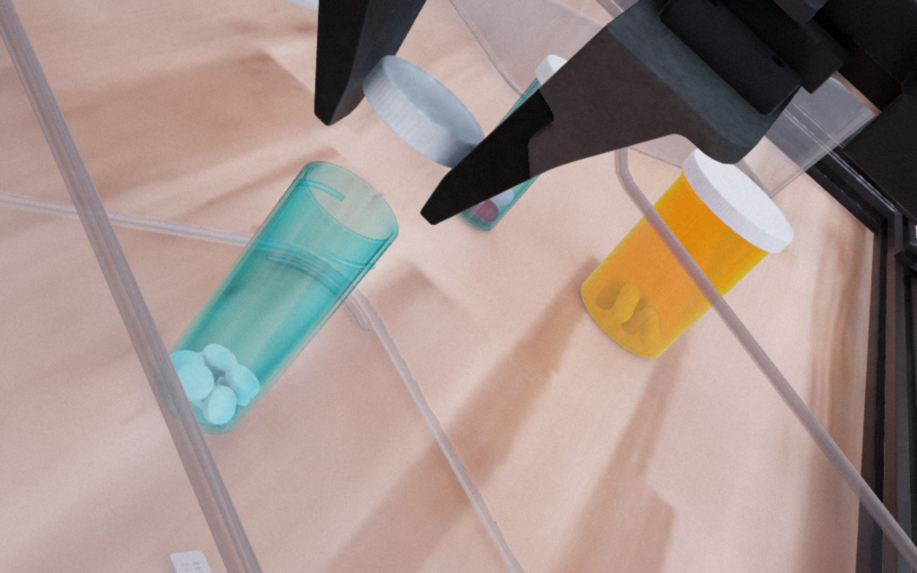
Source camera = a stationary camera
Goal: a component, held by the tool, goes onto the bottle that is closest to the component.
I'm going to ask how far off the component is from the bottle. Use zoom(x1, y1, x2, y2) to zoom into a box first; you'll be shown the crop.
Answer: zoom(210, 0, 510, 300)
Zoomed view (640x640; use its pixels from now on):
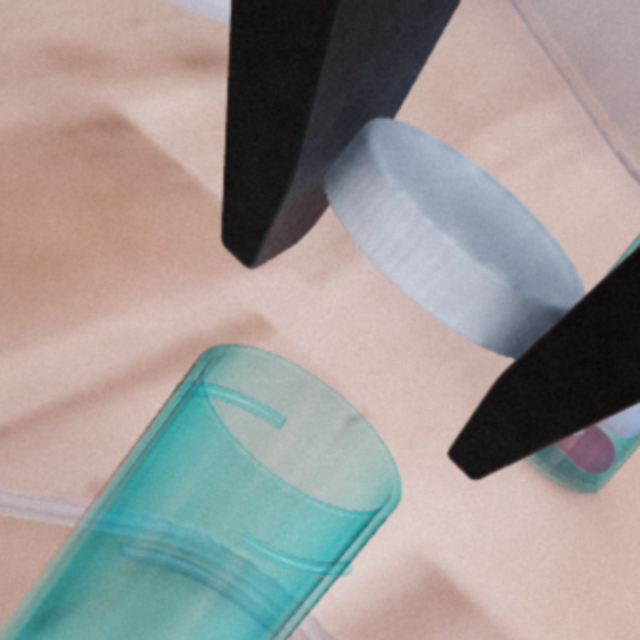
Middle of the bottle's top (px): (301, 428)
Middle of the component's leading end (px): (435, 264)
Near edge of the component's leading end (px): (407, 299)
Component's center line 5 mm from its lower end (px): (468, 224)
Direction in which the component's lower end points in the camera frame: [-0.63, 0.68, 0.37]
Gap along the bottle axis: 16.4 mm
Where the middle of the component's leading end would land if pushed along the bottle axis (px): (336, 389)
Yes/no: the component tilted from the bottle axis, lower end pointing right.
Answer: No
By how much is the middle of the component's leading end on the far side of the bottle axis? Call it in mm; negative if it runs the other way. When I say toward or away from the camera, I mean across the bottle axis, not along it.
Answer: 11.5
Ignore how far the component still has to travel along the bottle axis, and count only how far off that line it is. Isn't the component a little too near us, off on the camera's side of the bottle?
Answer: No
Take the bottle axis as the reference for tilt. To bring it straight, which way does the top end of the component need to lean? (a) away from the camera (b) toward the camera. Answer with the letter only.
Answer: b
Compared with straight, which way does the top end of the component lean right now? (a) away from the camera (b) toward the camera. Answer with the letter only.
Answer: a
